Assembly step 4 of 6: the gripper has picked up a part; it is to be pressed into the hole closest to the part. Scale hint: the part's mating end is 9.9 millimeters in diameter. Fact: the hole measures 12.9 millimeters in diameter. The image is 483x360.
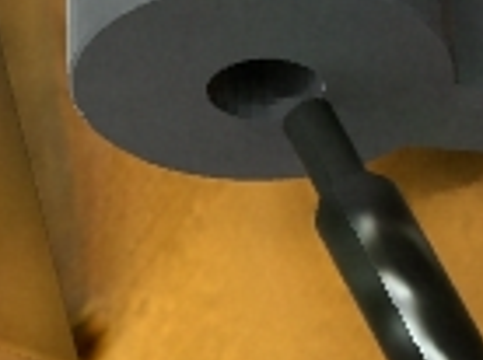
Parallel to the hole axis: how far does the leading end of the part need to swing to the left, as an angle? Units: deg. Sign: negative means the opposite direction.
-21

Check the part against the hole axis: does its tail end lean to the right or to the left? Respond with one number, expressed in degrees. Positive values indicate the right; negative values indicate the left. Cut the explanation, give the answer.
21

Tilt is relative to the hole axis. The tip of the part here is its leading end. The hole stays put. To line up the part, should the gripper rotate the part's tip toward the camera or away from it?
Rotate the tip 8° toward the camera.

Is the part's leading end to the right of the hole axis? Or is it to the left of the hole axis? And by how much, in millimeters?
Right, 4.4 mm

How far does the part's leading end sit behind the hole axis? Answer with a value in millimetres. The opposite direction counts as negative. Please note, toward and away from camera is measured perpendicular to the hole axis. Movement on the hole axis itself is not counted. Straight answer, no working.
-0.3
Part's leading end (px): (306, 117)
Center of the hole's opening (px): (265, 90)
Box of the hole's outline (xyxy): [206, 58, 324, 120]
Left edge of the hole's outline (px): (206, 92)
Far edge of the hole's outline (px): (267, 120)
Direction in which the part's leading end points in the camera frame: [-0.44, -0.83, 0.34]
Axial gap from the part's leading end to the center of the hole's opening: 3.7 mm
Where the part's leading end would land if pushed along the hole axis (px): (305, 87)
